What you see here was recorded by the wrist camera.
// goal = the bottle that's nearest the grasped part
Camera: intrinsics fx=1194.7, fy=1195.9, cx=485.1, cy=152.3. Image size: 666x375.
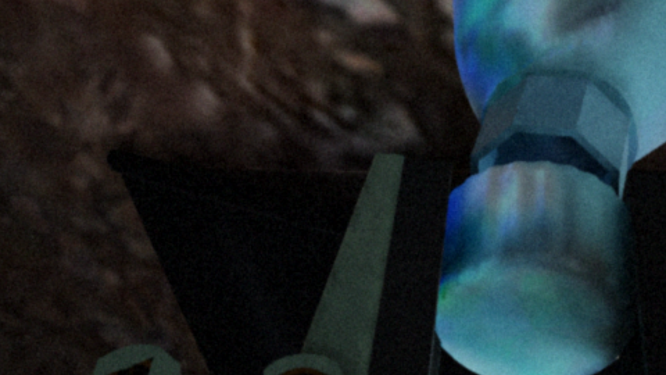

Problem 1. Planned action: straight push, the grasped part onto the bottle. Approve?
No. Tilt the grasped part's back end 10.2° left and 7.4° towards the camera, pivoting on its leading end. Move the grasped part 1.8 mm towards the camera. Then slide it straight on.
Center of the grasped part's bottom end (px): [534, 231]
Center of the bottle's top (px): [543, 190]
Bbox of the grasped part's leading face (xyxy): [435, 159, 633, 295]
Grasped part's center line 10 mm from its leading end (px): [533, 278]
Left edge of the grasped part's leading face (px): [436, 217]
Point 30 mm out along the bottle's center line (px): [511, 308]
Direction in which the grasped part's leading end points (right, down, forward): [0.04, -0.68, 0.73]
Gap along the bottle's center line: 9.0 mm
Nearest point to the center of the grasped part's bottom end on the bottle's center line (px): [534, 222]
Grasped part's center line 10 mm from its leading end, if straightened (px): [523, 270]
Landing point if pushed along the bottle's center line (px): [543, 198]
